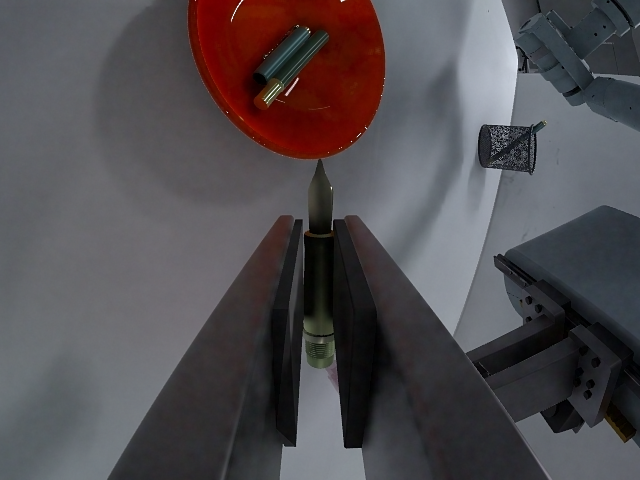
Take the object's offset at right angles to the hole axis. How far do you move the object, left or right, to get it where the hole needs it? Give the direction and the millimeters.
4.0 mm left
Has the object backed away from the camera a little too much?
Yes
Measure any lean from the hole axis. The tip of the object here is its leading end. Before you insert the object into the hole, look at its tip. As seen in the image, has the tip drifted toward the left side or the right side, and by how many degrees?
The left side, 26 degrees
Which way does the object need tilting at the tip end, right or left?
Right
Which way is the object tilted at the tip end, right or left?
Left
